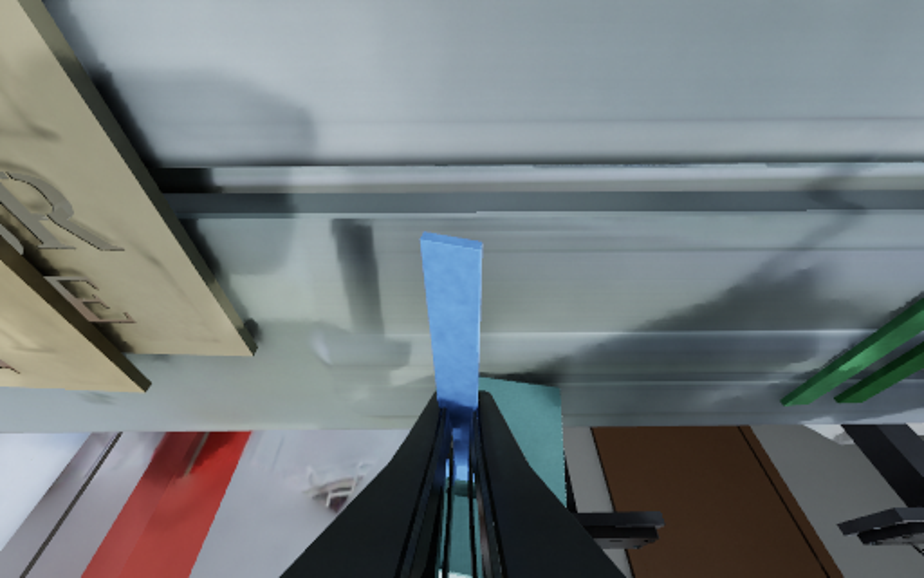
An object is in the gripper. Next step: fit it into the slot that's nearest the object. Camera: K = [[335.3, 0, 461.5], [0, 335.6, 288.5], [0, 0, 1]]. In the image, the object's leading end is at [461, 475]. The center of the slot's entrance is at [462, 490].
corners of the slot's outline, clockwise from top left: [447, 480], [478, 486], [477, 499], [445, 493]
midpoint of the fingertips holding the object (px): [459, 410]
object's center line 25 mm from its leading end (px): [460, 434]
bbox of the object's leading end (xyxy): [446, 468, 476, 482]
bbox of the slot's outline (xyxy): [445, 480, 478, 499]
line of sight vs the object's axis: 23.3 degrees
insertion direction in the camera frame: [0.00, 0.71, 0.70]
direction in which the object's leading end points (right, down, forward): [0.01, 0.79, 0.61]
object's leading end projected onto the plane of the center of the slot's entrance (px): [461, 480]

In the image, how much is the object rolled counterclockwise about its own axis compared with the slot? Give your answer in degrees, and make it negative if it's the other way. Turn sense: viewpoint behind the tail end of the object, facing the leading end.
-0.2

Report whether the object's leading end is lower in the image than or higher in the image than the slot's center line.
higher

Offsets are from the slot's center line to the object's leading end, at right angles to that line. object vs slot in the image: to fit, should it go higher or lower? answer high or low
low

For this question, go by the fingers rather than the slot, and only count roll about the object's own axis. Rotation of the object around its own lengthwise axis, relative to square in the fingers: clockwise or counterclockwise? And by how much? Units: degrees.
9.1 degrees clockwise

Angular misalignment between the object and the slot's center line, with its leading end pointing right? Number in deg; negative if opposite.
0.6

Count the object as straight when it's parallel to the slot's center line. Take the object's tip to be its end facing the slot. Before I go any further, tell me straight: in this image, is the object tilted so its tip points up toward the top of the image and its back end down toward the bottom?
No

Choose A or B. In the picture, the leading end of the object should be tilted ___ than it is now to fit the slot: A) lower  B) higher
B
